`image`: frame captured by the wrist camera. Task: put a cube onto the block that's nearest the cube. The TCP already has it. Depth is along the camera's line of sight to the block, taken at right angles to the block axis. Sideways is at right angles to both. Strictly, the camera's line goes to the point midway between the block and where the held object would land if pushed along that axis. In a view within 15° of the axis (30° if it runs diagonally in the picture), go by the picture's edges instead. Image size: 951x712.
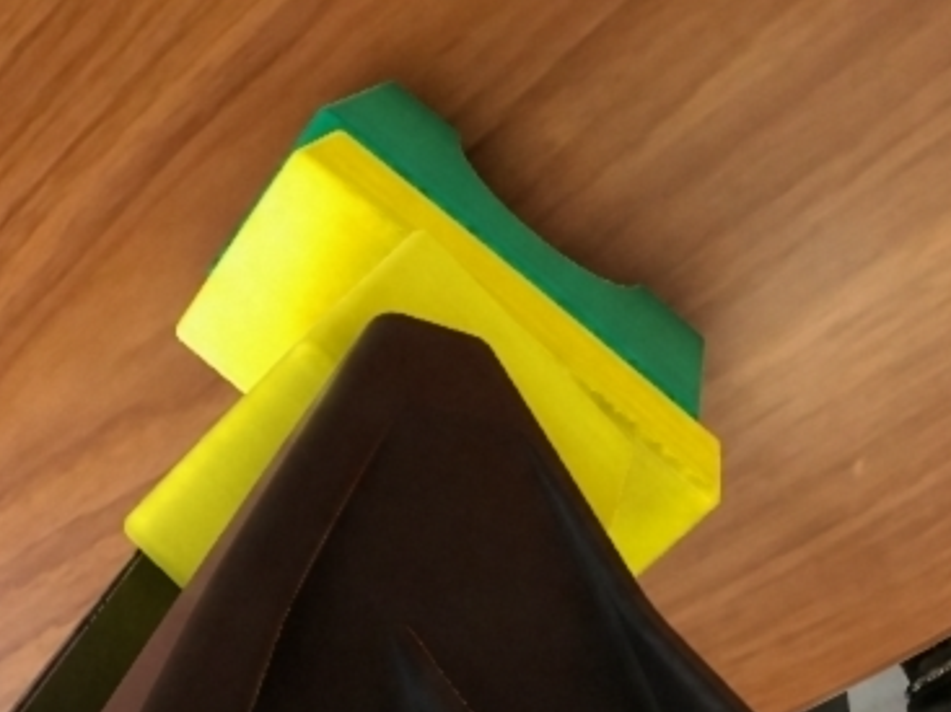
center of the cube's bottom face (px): x=437, y=416
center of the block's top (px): x=435, y=416
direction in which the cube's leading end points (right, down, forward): [0.32, -0.42, 0.85]
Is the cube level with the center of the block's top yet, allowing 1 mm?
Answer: no
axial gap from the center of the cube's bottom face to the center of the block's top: 8.4 mm
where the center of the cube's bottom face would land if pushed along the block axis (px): x=456, y=385
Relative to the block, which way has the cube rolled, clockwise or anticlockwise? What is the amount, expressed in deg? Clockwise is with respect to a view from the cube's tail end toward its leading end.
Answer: clockwise, 7.1°
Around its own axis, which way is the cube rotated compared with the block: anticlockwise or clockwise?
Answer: clockwise
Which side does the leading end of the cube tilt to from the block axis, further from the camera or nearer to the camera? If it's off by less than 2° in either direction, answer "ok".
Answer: nearer
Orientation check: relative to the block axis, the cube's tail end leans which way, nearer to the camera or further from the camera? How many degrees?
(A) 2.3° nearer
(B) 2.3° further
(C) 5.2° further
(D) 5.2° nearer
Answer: C
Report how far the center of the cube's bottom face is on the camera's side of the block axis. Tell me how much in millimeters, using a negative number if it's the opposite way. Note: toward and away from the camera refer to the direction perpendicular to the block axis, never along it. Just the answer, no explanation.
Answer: 4.7
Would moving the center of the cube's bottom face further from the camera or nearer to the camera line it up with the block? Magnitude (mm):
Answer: further, 4.7 mm
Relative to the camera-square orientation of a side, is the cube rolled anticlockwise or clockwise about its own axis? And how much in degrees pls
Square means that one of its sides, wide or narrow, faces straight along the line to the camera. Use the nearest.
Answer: clockwise, 14.7°
